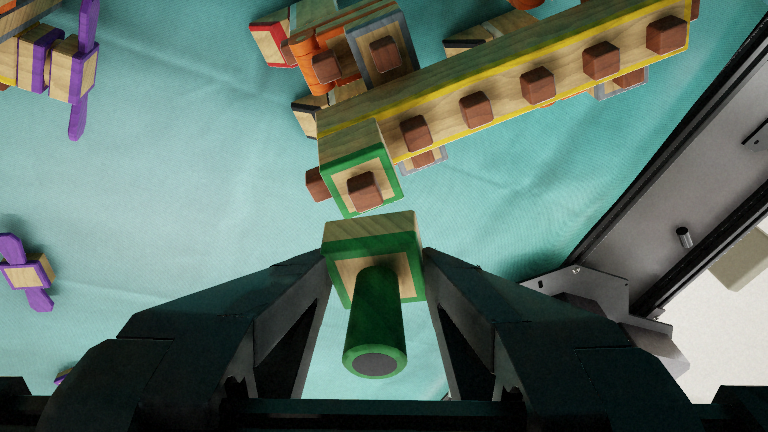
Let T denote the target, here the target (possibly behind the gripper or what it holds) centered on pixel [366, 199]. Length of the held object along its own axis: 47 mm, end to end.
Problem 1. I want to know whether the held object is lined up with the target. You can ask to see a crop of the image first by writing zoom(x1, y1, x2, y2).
zoom(230, 70, 540, 380)
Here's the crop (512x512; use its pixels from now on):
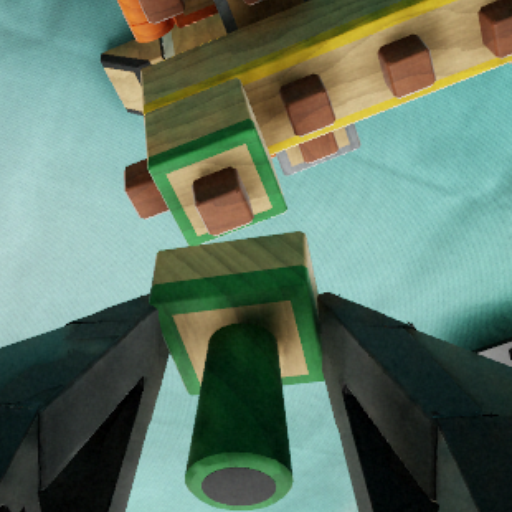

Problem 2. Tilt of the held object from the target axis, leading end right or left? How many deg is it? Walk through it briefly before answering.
Leading end at (244, 289)
30 mm back along its center line: (241, 404)
If it were straight, that would be at (267, 393)
The difference has a component of 27.8 px left
At about 5.3 px/mm, that's 27.8 / 5.3 = 5.2 mm
Its back end leans asin(5.2 / 30) = 10° that way, so its leading end points right
So: right, 10°

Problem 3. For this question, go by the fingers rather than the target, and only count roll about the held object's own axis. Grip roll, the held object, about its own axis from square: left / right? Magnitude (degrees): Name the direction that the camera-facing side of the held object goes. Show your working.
Across its leading end, its midline runs from (175, 298) to (316, 280)
Square in the fingers, that would run from (172, 288) to (316, 290)
So it's rolled about 12° left
So: left, 12°

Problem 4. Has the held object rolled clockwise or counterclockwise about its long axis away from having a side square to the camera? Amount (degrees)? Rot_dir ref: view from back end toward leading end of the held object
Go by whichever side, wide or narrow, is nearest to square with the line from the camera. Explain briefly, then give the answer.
Across its leading end, its midline runs from (175, 298) to (316, 280)
Square to the camera, that would run from (172, 287) to (316, 291)
So it's rolled about 13° counterclockwise
So: counterclockwise, 13°

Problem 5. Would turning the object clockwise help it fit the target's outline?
No.

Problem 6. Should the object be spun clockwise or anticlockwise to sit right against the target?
anticlockwise

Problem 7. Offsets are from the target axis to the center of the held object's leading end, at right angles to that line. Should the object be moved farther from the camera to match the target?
Yes

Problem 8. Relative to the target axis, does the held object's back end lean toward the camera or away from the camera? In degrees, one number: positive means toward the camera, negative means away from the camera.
-4
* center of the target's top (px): (225, 214)
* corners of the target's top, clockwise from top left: (194, 205), (239, 188), (255, 223), (212, 239)
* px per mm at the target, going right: 3.7
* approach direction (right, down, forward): [-0.15, -0.60, 0.78]
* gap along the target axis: 42.2 mm
